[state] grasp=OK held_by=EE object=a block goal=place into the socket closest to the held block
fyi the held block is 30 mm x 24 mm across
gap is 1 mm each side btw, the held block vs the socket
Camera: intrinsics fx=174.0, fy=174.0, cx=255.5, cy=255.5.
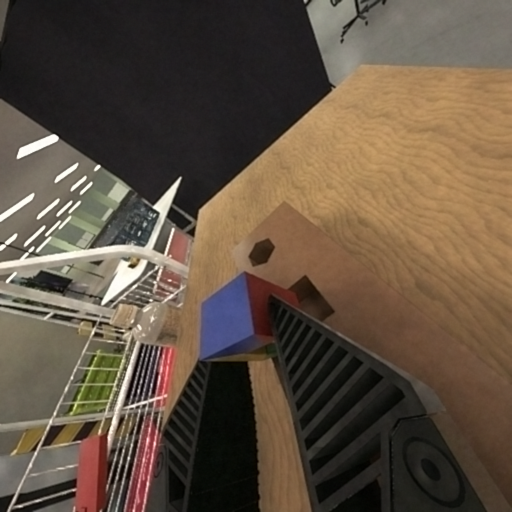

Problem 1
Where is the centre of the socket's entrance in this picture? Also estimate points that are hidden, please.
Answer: (295, 309)

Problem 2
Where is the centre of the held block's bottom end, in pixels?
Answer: (279, 326)

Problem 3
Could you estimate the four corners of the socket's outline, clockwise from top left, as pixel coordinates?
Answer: (264, 307), (305, 274), (335, 311), (283, 349)

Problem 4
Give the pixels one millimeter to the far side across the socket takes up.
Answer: 1.7

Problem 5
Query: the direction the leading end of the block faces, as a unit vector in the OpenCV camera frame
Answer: [0.69, 0.38, 0.62]

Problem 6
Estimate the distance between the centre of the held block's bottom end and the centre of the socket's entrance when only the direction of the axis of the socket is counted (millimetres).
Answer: 4.7

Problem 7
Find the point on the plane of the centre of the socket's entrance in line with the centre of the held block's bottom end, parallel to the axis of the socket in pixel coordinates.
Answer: (283, 328)

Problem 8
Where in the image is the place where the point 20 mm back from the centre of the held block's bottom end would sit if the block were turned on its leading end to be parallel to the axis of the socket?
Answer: (254, 317)

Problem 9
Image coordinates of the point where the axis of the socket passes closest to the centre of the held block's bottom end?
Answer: (290, 306)

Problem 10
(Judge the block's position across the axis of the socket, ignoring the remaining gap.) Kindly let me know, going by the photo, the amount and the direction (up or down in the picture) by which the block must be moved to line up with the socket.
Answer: Up, 11.5 mm

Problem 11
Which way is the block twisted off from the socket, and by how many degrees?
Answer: Clockwise, 14°

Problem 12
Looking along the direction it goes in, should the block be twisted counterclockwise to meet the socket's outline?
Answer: Yes.

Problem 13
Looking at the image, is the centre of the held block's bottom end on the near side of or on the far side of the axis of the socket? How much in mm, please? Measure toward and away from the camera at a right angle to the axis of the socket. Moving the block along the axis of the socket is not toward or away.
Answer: 2.0 mm to the far side

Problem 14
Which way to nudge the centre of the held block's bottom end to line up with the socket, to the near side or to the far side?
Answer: Near side

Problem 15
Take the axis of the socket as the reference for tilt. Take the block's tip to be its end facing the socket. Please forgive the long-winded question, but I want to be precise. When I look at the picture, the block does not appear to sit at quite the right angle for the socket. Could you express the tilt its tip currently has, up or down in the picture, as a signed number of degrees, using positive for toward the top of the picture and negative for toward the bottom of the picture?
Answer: +6°

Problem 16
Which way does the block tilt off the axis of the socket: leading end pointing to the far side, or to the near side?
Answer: Near side

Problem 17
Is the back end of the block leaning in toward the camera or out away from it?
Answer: away

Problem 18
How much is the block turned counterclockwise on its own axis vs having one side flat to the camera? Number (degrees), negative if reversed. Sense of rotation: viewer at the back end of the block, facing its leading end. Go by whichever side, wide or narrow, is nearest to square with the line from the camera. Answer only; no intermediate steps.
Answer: 28

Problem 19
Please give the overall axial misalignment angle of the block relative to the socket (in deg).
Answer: 7
